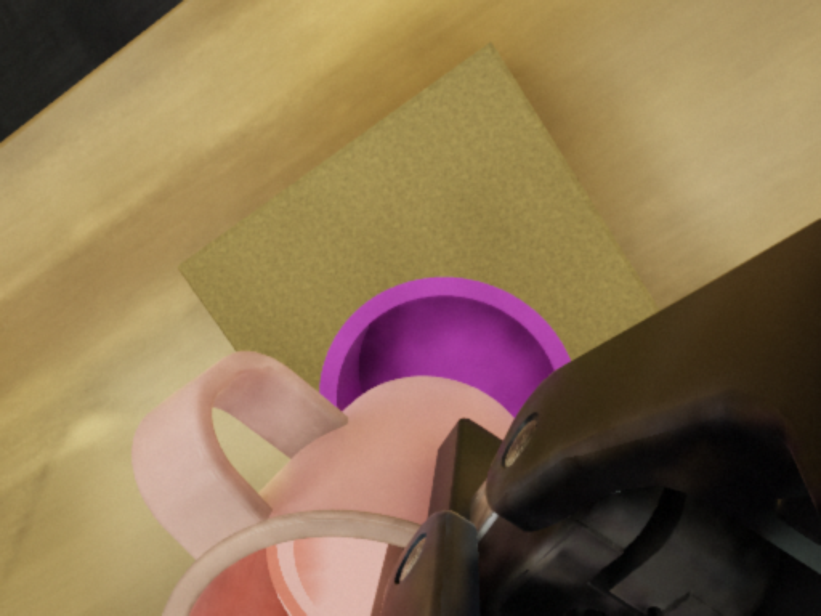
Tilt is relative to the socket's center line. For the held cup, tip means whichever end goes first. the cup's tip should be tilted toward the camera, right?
no

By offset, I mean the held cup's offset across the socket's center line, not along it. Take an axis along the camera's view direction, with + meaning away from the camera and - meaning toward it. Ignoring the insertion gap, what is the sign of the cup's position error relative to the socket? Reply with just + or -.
+

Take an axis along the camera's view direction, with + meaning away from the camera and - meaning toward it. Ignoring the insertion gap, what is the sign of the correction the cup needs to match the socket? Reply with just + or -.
-
